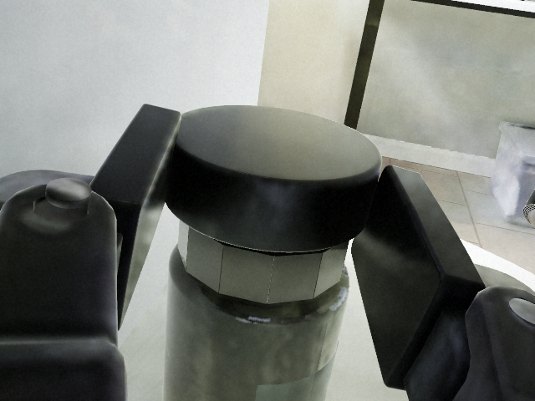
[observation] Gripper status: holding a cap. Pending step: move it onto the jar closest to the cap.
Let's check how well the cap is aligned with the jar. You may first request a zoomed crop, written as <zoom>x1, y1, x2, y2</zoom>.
<zoom>120, 40, 420, 340</zoom>
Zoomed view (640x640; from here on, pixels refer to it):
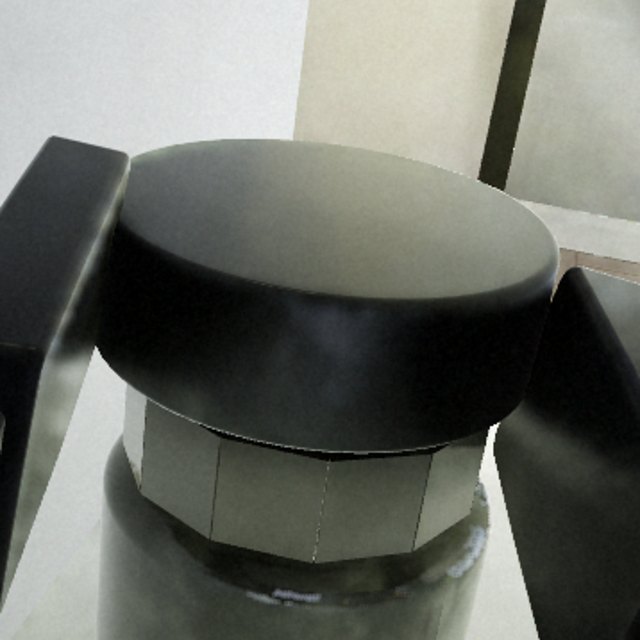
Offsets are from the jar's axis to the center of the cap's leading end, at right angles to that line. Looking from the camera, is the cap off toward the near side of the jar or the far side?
Near side
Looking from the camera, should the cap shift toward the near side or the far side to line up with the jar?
Far side
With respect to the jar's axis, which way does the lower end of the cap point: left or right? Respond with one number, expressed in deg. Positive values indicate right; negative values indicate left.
1
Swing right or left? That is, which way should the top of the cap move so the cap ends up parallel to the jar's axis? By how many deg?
1° right
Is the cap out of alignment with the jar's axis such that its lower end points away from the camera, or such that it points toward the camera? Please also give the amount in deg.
1° away
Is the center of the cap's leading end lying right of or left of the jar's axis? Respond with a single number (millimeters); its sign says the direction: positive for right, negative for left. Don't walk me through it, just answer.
-0.7
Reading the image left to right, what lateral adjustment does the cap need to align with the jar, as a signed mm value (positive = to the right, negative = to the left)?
+0.7 mm
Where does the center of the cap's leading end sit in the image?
(311, 338)
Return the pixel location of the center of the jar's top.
(315, 362)
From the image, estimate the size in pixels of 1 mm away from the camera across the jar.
4.3
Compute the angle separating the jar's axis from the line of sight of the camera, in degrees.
64
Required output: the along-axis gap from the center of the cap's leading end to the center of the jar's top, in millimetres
3.6
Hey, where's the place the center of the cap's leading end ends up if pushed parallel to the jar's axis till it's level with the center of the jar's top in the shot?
(307, 370)
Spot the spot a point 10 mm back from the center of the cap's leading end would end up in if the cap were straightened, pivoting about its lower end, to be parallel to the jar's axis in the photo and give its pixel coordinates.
(324, 246)
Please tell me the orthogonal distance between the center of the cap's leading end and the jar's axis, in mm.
2.2
